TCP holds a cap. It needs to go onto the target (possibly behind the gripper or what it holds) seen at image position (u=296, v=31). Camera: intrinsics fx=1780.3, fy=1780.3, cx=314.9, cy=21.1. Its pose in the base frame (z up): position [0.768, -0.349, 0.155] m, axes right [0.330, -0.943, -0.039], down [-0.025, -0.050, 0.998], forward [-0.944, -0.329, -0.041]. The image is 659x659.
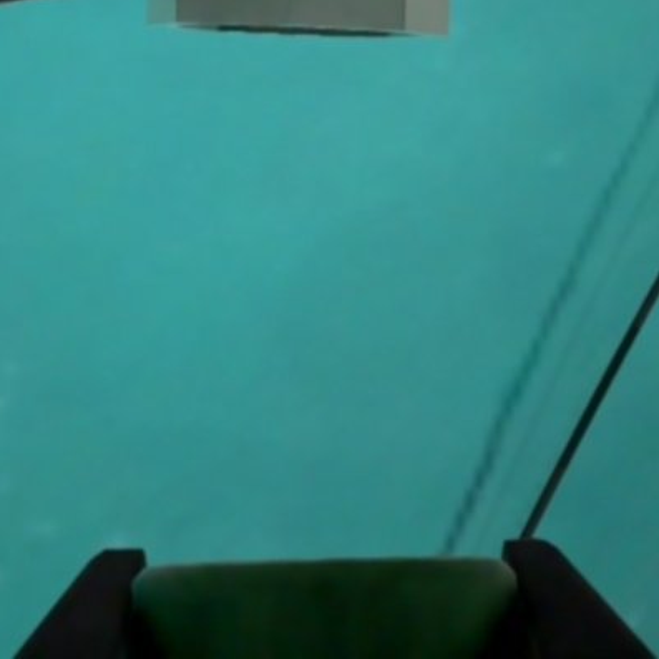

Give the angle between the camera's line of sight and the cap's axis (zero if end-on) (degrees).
89°
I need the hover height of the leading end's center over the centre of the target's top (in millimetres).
31.2 mm
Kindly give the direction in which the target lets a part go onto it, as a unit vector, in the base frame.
[0.00, 0.00, -1.00]
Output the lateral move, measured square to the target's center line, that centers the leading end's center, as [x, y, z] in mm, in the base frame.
[-0.9, 2.6, 0.0]
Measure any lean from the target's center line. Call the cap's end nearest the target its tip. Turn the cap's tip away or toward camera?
toward
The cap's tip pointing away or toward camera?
away
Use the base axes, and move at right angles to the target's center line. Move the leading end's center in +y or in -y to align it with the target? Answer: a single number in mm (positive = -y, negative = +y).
-2.6
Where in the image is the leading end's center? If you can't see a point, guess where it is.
(323,560)
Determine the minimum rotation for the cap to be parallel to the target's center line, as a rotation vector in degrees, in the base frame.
[2, -15, 0]
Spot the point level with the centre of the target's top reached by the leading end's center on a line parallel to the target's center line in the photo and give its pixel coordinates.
(343,32)
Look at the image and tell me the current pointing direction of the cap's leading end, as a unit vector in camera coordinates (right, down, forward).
[-0.02, -0.95, 0.30]
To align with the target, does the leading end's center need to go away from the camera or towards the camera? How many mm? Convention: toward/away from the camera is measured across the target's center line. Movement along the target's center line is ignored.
Unclear from this view: somewhere between 7.0 mm towards and 5.0 mm away. I'd look again from closer, or from another side.
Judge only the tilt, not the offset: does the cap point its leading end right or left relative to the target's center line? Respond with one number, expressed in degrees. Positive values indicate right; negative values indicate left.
-3
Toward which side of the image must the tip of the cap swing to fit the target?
Right
